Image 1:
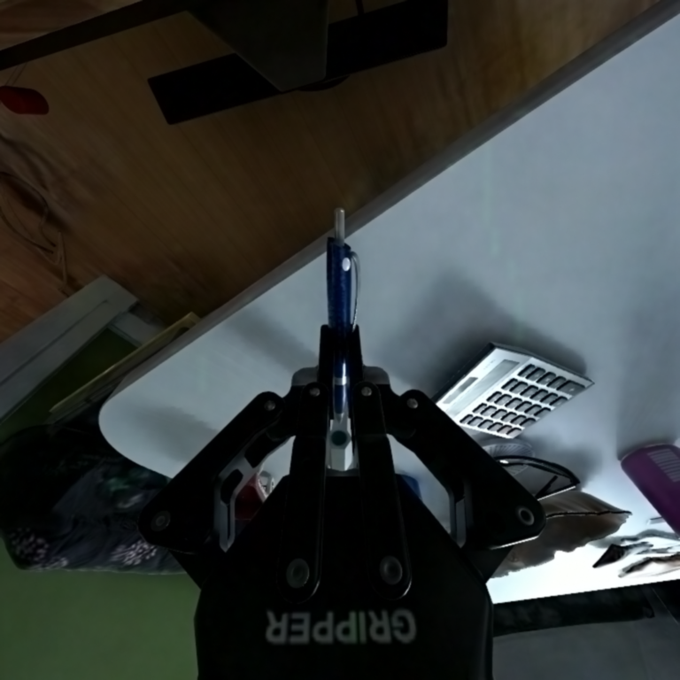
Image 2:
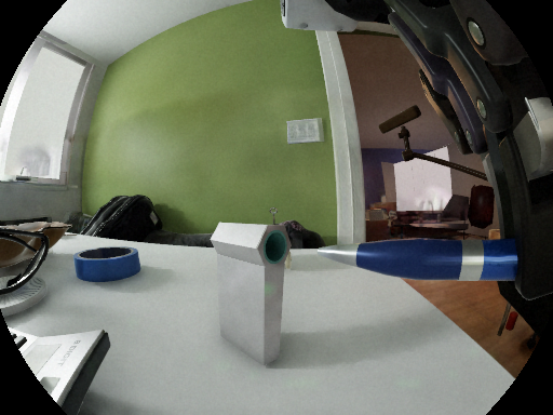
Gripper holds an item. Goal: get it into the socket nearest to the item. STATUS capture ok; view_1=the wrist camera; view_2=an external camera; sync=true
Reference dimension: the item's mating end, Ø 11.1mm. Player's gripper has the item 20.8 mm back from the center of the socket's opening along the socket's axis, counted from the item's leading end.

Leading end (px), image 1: (339, 422)
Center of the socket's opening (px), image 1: (338, 437)
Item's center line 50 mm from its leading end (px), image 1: (339, 372)
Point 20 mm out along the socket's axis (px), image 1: (338, 422)
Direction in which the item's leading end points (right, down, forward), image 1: [0.00, 0.78, 0.62]
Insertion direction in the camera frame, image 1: [0.01, 0.78, 0.62]
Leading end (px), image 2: (319, 251)
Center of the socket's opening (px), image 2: (275, 247)
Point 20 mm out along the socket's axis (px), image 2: (318, 252)
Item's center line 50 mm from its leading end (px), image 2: (475, 260)
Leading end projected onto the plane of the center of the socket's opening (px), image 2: (274, 245)
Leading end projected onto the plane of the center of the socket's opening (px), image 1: (339, 438)
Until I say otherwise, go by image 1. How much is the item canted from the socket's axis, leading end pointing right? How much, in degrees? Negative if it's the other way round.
0
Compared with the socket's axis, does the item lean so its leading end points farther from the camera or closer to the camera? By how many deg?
0 deg
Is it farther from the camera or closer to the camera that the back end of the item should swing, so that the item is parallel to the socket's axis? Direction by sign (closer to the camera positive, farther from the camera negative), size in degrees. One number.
0
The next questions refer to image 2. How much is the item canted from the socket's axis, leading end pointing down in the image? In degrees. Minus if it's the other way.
0
